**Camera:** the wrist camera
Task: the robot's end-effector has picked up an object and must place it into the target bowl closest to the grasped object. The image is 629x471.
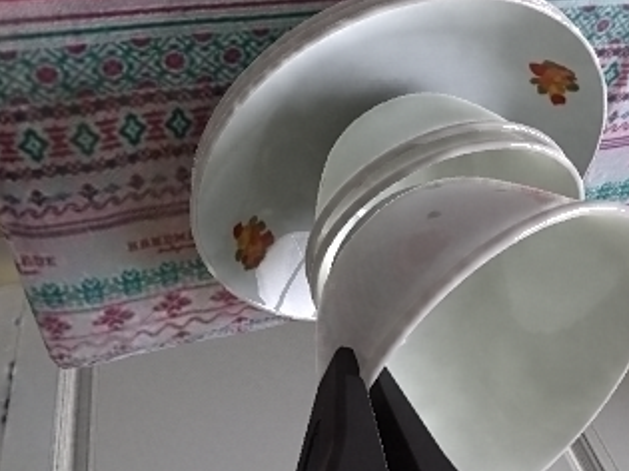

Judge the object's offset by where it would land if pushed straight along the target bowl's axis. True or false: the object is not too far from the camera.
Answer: True
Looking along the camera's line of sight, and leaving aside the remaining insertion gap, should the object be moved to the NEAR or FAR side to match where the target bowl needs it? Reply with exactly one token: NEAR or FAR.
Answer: FAR
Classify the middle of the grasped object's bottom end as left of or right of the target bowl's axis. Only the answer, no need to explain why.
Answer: Left
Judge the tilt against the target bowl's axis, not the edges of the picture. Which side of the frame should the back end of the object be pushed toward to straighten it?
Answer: Left
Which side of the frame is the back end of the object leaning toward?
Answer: Right
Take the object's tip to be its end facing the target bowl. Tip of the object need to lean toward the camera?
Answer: Yes
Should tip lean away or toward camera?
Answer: toward
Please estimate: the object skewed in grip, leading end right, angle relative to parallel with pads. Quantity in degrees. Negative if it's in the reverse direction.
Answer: -24
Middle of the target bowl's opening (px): (454, 254)
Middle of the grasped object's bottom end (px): (402, 255)
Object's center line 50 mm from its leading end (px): (506, 375)
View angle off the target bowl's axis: 58°
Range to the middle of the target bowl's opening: 23.7 cm
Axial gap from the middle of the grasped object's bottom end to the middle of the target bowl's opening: 11.3 mm
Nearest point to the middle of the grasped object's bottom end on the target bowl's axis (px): (467, 279)
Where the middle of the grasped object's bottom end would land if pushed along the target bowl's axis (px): (391, 228)
